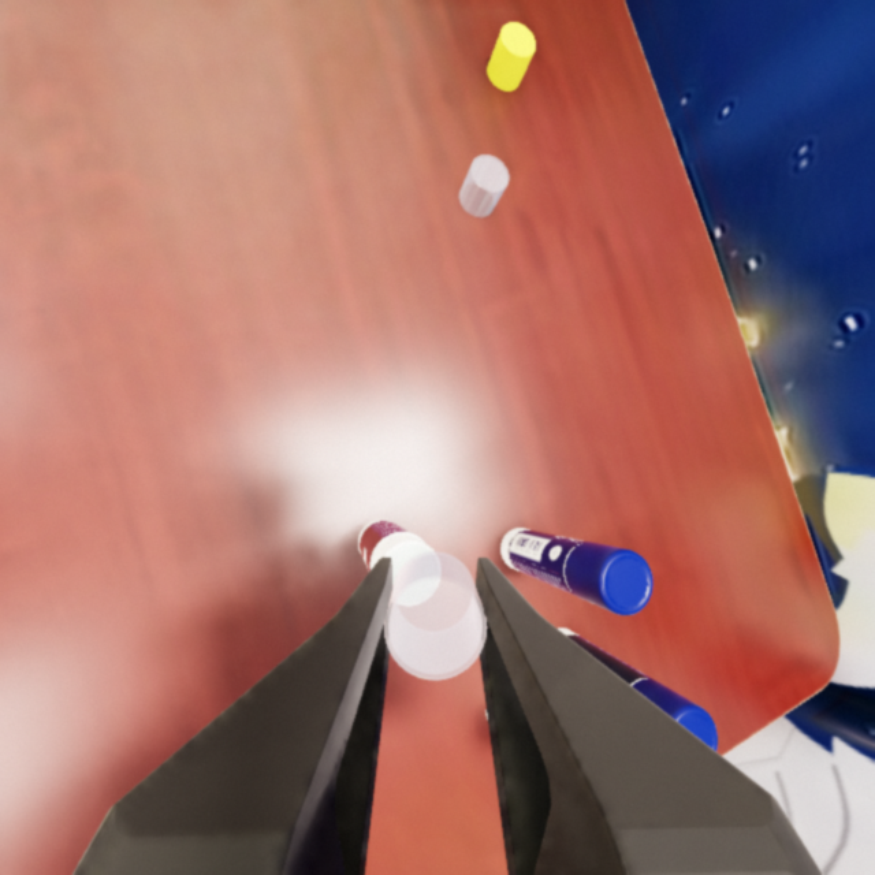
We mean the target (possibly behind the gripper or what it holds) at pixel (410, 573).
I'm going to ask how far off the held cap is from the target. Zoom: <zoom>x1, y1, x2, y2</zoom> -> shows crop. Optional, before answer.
<zoom>340, 500, 500, 660</zoom>
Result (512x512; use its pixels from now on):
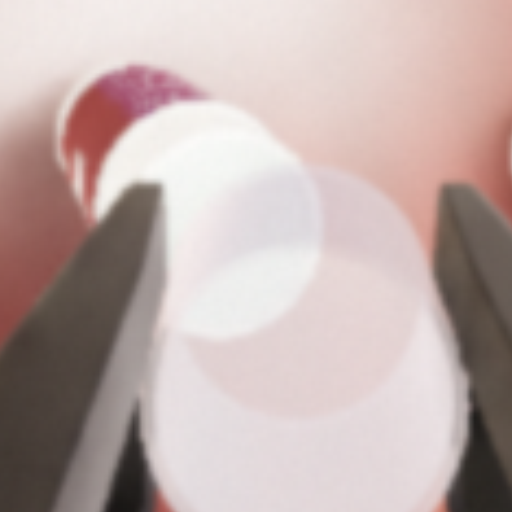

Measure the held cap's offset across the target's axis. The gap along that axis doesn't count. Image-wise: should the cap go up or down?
Up

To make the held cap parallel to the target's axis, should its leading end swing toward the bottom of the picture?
yes

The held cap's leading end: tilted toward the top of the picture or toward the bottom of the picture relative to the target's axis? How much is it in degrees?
6° up

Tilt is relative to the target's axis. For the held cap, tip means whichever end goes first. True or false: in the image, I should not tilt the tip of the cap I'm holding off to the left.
False
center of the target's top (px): (225, 232)
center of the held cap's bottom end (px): (299, 295)
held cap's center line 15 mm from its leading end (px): (302, 360)
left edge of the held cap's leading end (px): (166, 293)
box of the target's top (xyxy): [122, 128, 324, 339]
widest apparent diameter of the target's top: 214 px
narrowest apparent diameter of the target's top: 196 px
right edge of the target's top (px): (324, 227)
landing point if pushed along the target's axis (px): (253, 250)
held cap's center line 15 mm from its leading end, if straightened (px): (343, 339)
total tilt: 14°
